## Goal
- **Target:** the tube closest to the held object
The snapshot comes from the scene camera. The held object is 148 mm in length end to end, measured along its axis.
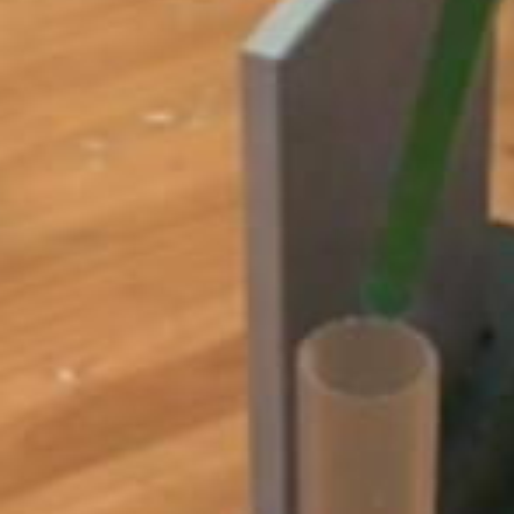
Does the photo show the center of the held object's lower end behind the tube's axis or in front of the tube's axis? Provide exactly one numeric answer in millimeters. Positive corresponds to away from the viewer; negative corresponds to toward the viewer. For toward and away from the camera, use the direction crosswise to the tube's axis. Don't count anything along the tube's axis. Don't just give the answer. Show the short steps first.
Lower end at [383, 311], tube at [367, 358]
Gap along the axis ≈ 3.7 mm
Pushed straight in, it lands at [383, 344]
Its miss has a component of 14.3 px away from the viewer
Scale that way ≈ 6.93 px/mm
Offset = 14.3 / 6.93 = 2.1 mm
Answer: +2.1
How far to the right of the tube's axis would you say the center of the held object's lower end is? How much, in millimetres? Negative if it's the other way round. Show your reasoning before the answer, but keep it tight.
Lower end at [383, 311], tube at [367, 358]
Gap along the axis ≈ 3.7 mm
Pushed straight in, it lands at [383, 344]
Its miss has a component of 15.6 px to the right
Scale that way ≈ 11.19 px/mm
Offset = 15.6 / 11.19 = 1.4 mm
Answer: +1.4
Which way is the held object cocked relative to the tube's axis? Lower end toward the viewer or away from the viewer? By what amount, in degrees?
9° away
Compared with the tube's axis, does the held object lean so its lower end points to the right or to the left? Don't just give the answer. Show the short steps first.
Lower end at [383, 311]
30 mm back along its center line: [453, 68]
If it were straight, that would be at [386, 24]
The difference has a component of 66.1 px to the right
At about 12.13 px/mm, that's 66.1 / 12.13 = 5.4 mm
Its upper end leans asin(5.4 / 30) = 10° that way, so its lower end points to the left
Answer: Left
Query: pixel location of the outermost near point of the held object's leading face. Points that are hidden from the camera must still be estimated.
[382, 329]
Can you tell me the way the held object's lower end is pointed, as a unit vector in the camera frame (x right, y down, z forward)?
[-0.28, 0.57, 0.77]
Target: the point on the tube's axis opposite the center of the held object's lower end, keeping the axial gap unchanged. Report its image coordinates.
[367, 325]
